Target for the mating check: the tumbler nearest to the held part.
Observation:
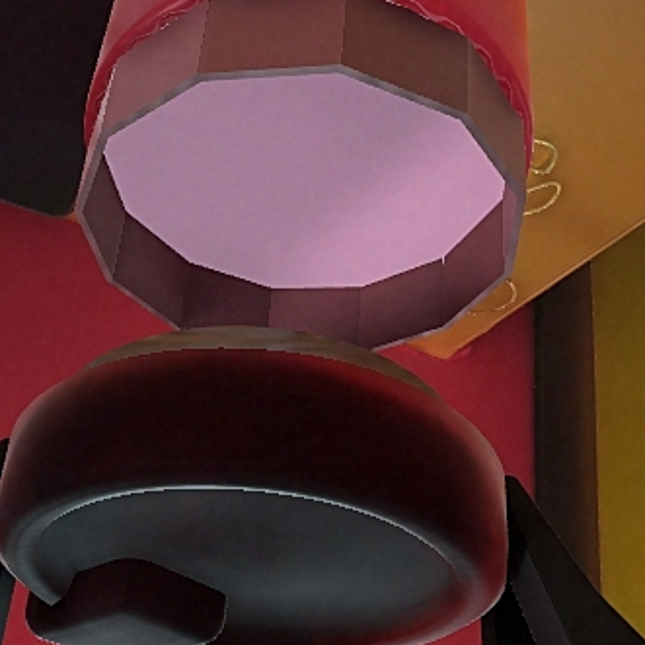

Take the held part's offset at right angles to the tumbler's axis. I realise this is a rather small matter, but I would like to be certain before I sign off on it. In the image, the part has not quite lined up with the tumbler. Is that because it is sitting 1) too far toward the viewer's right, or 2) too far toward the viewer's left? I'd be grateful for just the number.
2
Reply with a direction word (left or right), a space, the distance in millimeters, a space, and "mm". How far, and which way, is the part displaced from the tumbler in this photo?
left 3.6 mm
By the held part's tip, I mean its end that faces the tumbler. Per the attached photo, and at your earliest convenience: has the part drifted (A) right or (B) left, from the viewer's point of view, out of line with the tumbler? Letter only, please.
B
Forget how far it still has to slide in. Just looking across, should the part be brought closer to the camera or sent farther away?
closer
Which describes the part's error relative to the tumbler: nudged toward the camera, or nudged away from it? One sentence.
It's nudged away from the camera.
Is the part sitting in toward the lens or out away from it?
out
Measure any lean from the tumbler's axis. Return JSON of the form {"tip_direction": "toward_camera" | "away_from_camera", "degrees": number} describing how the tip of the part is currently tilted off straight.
{"tip_direction": "away_from_camera", "degrees": 3}
